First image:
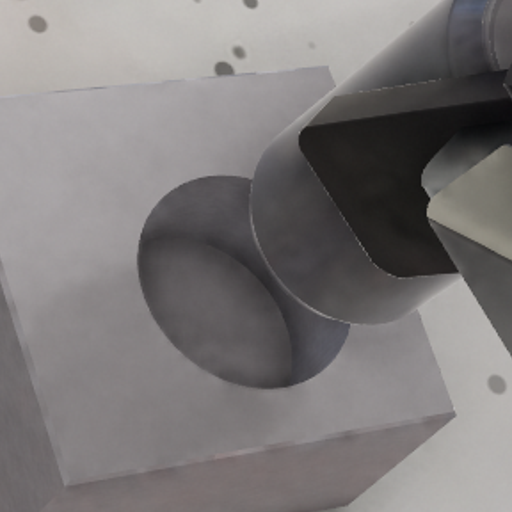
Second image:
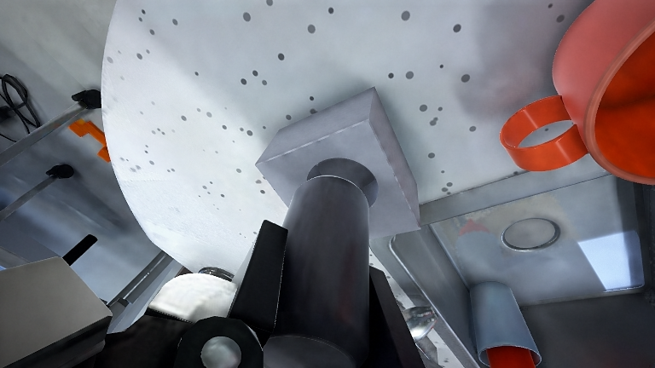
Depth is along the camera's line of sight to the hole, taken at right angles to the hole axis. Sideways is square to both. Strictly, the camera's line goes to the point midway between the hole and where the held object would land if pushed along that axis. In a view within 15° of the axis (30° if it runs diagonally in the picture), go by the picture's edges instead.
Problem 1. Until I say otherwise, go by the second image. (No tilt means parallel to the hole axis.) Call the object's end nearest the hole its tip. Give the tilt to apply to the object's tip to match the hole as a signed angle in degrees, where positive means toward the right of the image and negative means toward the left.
+3°
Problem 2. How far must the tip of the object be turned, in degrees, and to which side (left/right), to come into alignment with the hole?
3 degrees, right
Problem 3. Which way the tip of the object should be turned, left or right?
It should be turned to the right.
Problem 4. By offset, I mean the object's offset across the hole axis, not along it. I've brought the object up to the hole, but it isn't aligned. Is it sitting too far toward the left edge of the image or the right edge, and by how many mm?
The left edge, 2.7 mm
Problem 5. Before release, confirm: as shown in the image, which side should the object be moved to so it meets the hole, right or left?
Right
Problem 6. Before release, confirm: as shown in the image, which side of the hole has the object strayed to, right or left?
Left
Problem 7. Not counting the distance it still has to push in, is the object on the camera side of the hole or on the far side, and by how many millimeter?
On the camera side, 4.8 mm.
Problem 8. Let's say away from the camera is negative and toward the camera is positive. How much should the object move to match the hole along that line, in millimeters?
-4.8 mm
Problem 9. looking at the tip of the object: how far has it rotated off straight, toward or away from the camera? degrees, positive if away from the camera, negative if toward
+4°
